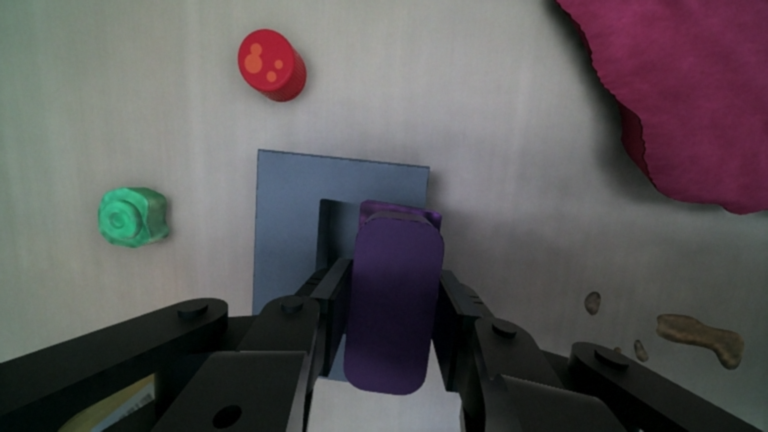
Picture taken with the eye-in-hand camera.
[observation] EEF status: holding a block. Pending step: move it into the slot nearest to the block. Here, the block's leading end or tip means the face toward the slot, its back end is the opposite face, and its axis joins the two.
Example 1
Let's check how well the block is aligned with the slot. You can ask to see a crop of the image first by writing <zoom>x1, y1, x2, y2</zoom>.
<zoom>310, 110, 570, 370</zoom>
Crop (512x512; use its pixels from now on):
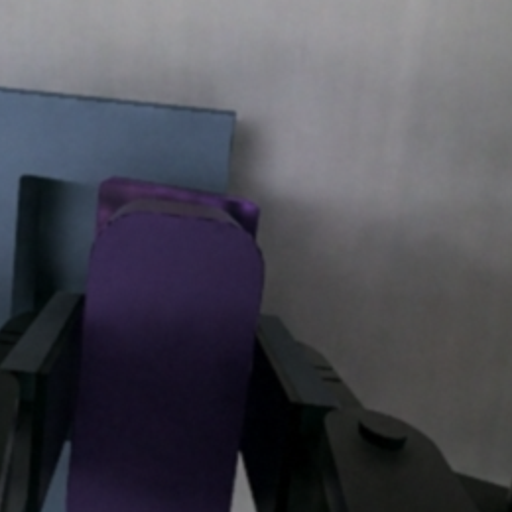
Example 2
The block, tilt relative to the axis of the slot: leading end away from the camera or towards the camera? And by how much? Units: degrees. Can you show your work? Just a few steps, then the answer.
If it were straight, the block would be seen about 21° from end-on
It's seen about 20° from end-on
Its back end leans 21 - 20 = 1° towards the camera, so its leading end points away from the camera
=> away, 1 deg
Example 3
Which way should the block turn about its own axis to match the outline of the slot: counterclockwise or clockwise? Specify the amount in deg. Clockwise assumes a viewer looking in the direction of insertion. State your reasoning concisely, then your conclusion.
Across its leading end, its midline runs from (95, 312) to (228, 328)
Matched to the slot, that would run from (95, 312) to (229, 328)
So it's rolled about 0°
=> 0 deg
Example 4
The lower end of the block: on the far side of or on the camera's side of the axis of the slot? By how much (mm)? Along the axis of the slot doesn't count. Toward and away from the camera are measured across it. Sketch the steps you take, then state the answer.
Leading end at (161, 320), slot at (76, 317)
Gap along the axis ≈ 1.4 mm
Pushed straight in, it lands at (161, 318)
Its miss has a component of 23.9 px towards the camera
Scale that way ≈ 3.98 px/mm
Offset = 23.9 / 3.98 = 6.0 mm
=> camera's side, 6.0 mm
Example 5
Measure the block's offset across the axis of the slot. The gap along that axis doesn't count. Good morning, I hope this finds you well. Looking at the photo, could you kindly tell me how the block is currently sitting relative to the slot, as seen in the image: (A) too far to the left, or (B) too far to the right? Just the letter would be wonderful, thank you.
B
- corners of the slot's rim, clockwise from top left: (19, 173), (158, 189), (129, 451), (1, 434)
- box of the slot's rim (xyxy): [1, 173, 158, 451]
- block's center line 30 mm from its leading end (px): (160, 382)
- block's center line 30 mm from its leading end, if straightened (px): (158, 383)
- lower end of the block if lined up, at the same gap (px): (75, 319)
